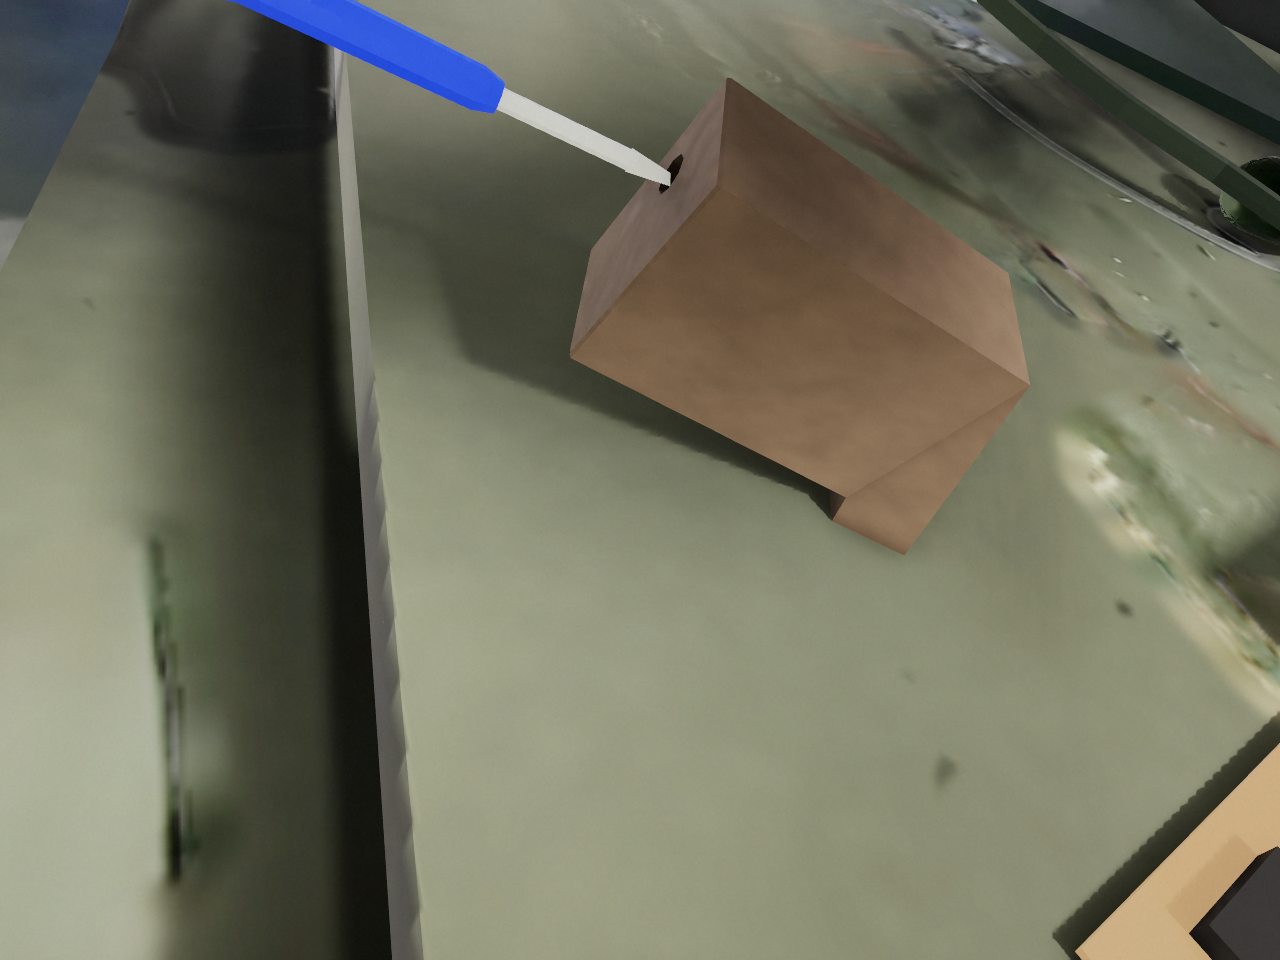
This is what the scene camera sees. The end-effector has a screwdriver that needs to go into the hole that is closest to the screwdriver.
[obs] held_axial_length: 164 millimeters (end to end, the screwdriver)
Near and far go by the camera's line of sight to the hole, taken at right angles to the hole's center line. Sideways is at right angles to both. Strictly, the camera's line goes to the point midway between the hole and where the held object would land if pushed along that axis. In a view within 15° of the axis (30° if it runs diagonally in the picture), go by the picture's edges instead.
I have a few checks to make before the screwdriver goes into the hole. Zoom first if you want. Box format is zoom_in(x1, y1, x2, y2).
zoom_in(480, 70, 760, 350)
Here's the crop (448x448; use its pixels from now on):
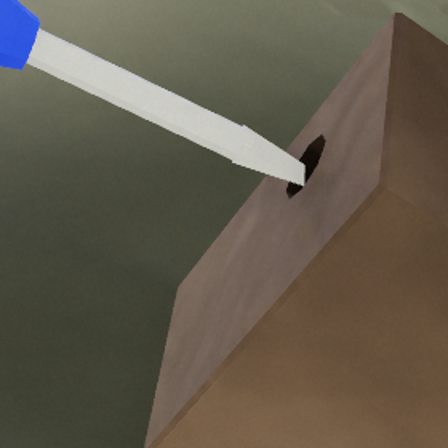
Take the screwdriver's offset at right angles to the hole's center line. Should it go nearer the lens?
No
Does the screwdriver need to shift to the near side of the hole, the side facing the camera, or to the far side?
far
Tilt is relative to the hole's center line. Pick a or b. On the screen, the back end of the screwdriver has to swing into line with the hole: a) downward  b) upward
b
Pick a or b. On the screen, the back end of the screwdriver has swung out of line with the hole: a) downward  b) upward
a
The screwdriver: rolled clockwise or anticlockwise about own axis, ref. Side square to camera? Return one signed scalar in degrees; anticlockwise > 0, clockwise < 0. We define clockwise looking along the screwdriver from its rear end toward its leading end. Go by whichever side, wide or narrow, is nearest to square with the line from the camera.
-35
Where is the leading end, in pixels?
x=304, y=175
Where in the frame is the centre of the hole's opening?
x=305, y=166
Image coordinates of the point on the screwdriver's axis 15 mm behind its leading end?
x=158, y=105
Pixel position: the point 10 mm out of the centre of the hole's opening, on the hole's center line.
x=217, y=111
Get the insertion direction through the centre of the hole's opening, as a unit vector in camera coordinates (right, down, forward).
[0.84, 0.39, 0.39]
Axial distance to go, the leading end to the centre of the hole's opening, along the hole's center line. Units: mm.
1.5 mm
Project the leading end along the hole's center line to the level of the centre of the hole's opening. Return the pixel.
x=317, y=183
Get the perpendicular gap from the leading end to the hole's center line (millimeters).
6.6 mm
